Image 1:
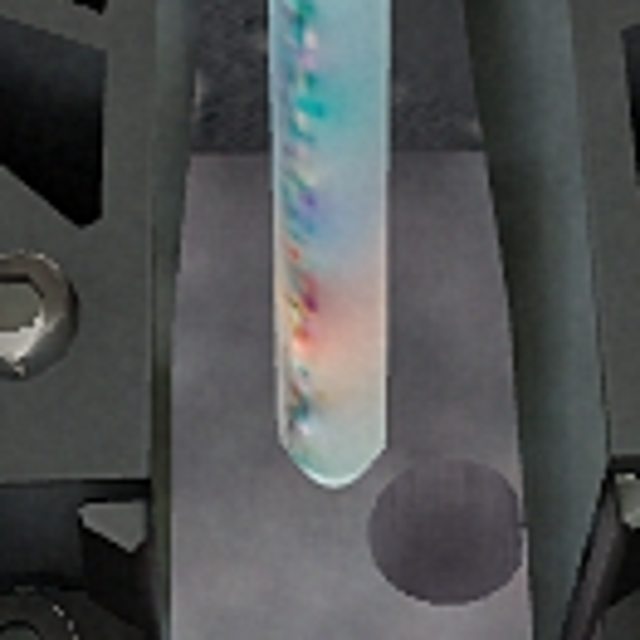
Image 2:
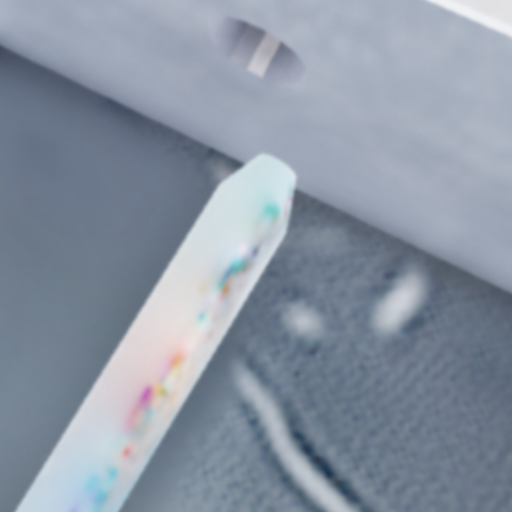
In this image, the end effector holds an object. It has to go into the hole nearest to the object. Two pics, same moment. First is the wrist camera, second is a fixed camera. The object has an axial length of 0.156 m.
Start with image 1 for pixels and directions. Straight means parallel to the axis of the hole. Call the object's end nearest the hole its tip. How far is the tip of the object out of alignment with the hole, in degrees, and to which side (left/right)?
3.3 degrees, left
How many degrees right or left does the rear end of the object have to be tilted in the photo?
3.3° left.
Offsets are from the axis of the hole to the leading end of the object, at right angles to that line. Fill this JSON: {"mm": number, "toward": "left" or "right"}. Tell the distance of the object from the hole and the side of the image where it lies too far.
{"mm": 7.1, "toward": "left"}
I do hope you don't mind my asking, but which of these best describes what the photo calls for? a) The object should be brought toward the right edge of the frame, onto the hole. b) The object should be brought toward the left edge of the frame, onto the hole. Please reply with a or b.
a
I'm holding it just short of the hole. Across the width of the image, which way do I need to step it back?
To the right.
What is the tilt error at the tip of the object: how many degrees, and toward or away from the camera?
3.1° away from the camera
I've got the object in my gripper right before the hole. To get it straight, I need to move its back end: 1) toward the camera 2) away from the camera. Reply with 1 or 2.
2
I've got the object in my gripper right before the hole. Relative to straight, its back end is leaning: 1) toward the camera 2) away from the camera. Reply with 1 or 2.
1
